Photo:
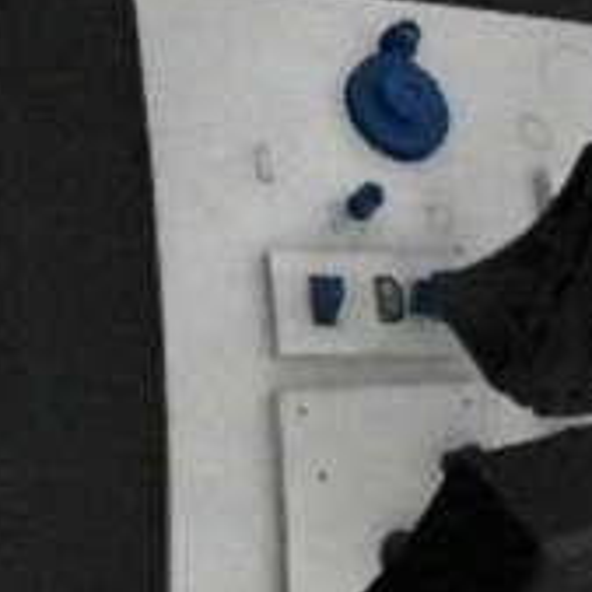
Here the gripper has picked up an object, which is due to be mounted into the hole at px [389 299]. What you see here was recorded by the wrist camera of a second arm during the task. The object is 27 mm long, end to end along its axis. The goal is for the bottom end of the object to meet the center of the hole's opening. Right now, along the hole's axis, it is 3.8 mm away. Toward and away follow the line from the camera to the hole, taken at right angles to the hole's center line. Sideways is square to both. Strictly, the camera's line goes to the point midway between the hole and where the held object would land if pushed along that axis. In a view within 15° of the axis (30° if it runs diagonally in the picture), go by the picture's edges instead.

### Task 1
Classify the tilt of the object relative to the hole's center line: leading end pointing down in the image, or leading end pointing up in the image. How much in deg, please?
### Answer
Unclear from this view: somewhere between 40 degrees up and 1 degree up. A closer look or another angle would help.

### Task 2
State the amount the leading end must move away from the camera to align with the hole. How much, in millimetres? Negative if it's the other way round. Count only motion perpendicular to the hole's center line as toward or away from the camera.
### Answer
-11.3

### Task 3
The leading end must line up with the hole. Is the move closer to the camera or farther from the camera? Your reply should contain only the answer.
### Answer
Closer

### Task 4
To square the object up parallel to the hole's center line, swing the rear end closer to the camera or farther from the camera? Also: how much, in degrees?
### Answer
Unclear from this view: probably between 27 degrees closer and 12 degrees farther. I'd look again from closer, or from another side.
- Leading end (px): (417, 298)
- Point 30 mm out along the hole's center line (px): (422, 275)
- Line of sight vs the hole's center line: 37 degrees
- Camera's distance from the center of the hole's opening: 47.3 cm
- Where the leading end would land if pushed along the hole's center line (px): (413, 301)
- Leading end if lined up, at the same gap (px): (394, 296)
